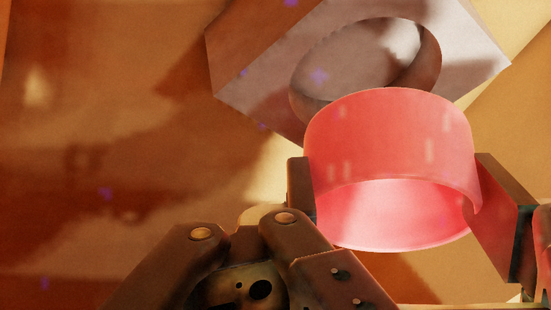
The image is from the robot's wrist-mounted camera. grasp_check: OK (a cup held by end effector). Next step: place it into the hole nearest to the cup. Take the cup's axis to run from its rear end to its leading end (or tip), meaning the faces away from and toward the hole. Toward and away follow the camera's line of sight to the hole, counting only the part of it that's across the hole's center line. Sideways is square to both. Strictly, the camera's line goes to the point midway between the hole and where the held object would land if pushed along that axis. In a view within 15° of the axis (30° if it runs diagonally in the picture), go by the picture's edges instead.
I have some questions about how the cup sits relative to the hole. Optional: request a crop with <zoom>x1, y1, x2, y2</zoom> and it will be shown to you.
<zoom>200, 0, 490, 290</zoom>
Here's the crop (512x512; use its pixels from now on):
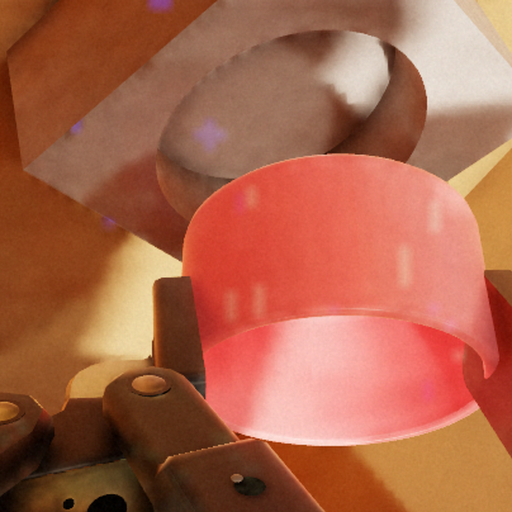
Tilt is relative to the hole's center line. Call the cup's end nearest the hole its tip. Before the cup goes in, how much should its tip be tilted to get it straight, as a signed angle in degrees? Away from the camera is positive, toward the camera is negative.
+2.3°
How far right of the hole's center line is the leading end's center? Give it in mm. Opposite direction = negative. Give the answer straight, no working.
-0.1
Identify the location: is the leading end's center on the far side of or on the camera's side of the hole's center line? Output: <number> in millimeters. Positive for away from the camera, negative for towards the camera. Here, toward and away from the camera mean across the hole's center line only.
0.1
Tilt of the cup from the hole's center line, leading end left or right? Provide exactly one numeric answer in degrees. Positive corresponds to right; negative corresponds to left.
15.0
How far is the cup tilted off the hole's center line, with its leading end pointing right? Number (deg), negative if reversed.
15.0
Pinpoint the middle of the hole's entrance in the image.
[291, 144]
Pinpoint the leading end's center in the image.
[326, 234]
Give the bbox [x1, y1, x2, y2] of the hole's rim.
[155, 30, 427, 237]
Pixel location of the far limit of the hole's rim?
[322, 224]
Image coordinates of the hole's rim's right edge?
[425, 89]
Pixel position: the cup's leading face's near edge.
[292, 152]
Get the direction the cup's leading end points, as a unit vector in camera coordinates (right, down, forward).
[0.06, -0.85, 0.52]
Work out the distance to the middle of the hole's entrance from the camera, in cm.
20.0 cm
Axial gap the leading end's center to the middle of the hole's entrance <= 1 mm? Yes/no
No
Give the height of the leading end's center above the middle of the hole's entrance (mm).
24.1
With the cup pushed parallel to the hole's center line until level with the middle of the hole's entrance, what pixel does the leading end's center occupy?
[291, 145]
